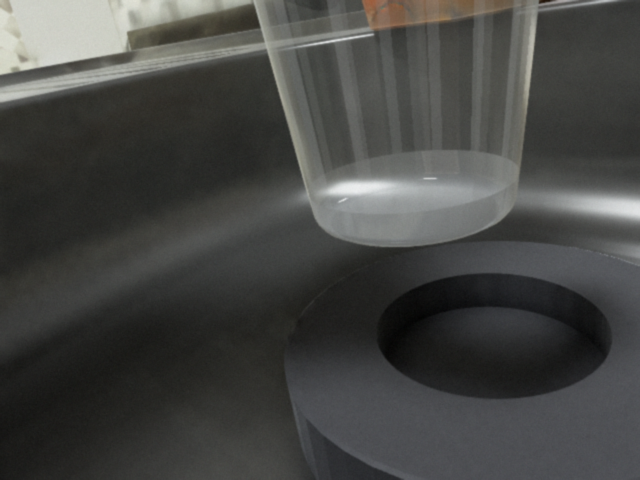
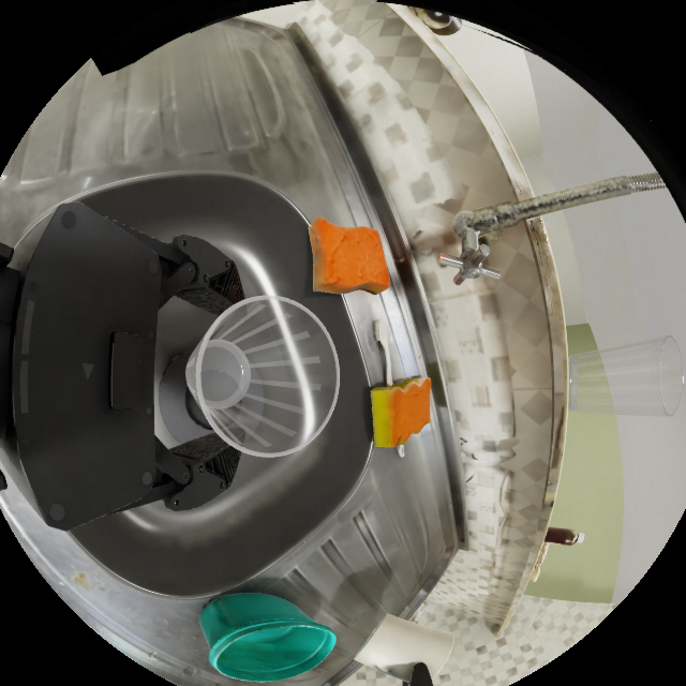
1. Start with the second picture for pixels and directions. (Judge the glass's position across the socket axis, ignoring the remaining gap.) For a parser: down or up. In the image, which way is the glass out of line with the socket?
up
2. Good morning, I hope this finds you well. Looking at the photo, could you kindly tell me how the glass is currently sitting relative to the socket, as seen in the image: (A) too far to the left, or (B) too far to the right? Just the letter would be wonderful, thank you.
A
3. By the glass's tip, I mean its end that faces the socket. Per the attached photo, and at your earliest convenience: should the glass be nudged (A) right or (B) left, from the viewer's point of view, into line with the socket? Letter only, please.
A
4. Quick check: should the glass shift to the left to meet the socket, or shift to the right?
It should shift to the right.
